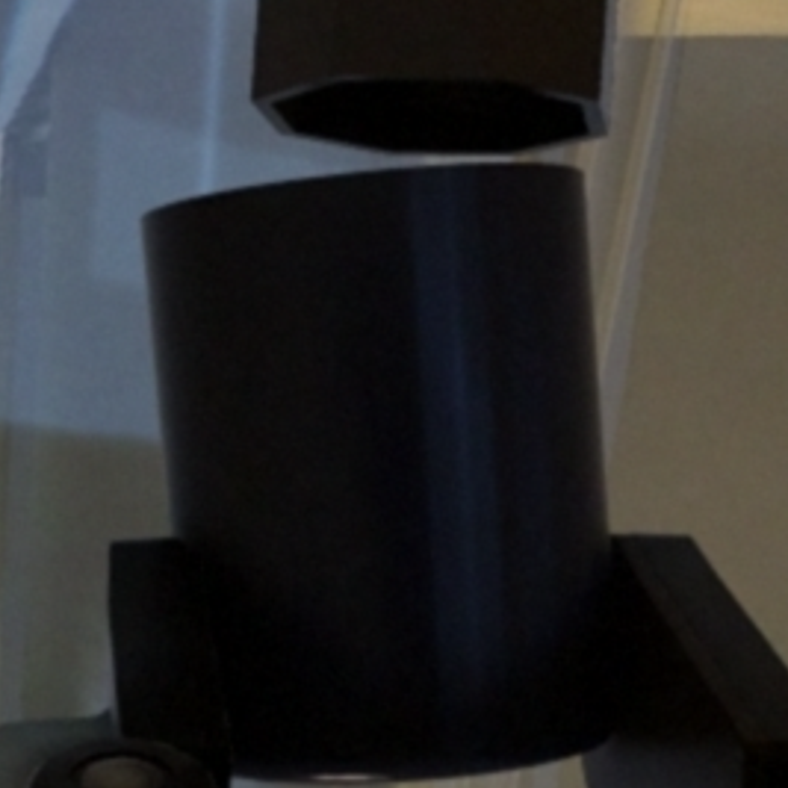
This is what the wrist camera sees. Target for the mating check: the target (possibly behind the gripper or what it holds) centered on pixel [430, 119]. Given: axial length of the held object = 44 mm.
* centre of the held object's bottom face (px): [359, 197]
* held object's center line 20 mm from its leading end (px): [379, 451]
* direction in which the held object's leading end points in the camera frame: [-0.09, -0.99, -0.05]
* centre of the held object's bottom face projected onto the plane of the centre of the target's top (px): [365, 107]

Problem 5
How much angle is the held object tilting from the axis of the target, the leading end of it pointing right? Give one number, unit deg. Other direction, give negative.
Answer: -9

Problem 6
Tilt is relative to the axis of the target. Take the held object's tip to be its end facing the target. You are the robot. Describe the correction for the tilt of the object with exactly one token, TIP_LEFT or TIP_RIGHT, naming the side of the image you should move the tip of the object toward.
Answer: TIP_RIGHT

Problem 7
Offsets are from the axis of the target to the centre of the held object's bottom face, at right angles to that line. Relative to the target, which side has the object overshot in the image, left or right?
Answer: Left

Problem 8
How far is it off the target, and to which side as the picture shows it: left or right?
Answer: 5.2 mm to the left

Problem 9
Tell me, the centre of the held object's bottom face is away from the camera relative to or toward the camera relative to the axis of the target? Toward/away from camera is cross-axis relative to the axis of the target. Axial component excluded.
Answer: toward

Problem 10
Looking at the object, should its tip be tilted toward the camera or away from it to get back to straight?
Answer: away

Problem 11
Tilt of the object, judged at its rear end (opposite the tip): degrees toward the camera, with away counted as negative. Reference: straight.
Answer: -5°
